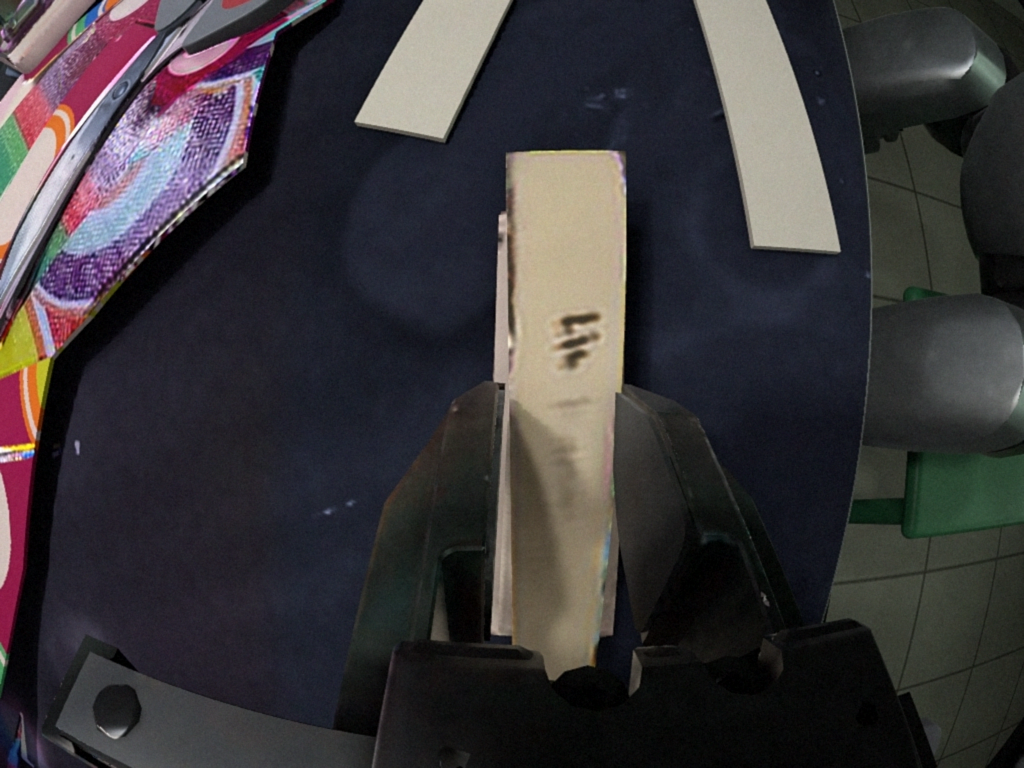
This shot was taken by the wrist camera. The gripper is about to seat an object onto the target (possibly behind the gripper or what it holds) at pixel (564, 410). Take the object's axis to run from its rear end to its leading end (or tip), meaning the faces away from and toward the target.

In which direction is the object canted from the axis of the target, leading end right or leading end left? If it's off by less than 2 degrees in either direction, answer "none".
Left
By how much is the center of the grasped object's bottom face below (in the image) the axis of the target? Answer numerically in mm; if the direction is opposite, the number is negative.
+1.2
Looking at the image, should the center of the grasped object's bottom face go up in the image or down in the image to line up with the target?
Up
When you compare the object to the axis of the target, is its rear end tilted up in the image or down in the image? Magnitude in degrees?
Up, 1 degree
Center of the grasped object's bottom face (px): (561, 412)
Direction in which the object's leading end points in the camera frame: [-0.01, 0.11, 0.99]
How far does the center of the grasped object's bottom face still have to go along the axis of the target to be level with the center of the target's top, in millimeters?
Hard to tell when looking along the axis: roughly 14 to 27 mm. A side view would settle it.
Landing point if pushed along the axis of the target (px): (557, 415)
